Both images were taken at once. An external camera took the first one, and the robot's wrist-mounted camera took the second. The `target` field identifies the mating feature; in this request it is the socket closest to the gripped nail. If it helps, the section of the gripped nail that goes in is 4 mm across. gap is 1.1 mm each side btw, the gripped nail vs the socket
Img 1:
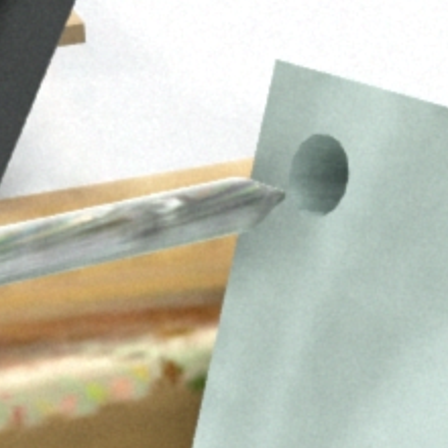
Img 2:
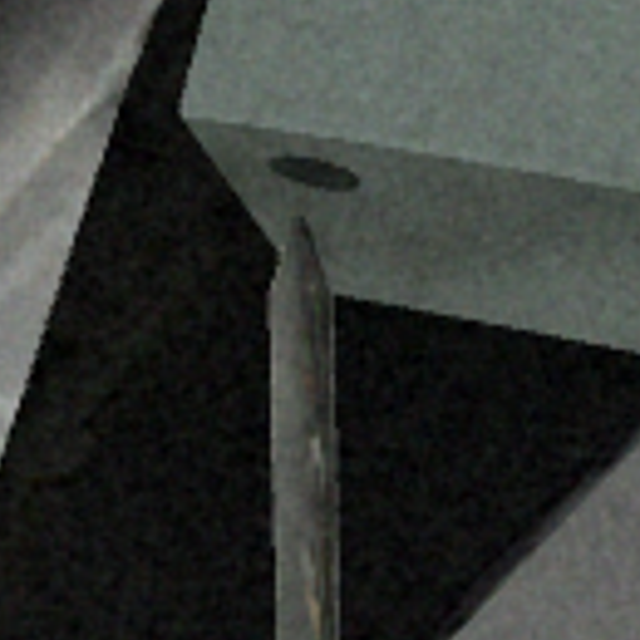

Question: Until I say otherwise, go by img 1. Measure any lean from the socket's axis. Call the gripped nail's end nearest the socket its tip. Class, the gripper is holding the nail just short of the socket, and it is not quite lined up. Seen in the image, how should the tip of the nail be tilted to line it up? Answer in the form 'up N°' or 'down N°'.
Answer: down 12°

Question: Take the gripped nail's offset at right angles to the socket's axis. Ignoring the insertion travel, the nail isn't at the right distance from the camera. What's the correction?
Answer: Bring it closer to the camera.

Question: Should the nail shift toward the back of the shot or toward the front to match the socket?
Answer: Toward the front

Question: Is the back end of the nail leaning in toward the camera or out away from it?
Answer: toward

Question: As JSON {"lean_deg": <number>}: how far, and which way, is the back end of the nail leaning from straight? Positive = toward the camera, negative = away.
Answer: {"lean_deg": 12}

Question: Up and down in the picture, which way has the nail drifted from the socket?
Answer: Down

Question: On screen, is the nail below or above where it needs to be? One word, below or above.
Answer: below
